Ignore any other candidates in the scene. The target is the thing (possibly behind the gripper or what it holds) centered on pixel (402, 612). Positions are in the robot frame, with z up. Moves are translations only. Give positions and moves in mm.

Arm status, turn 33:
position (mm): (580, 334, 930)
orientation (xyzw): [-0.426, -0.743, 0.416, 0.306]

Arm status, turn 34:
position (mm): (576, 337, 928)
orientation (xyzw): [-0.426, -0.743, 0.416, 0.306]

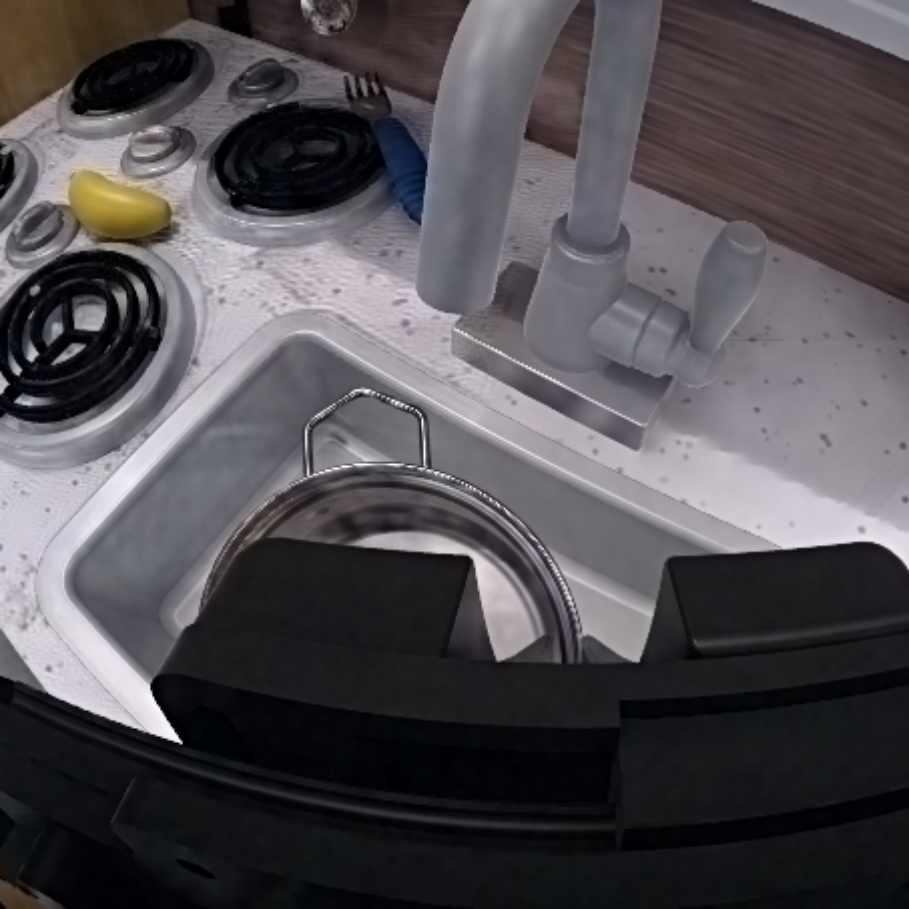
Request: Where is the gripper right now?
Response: (576, 337, 928)
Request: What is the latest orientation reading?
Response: [-0.426, -0.743, 0.416, 0.306]
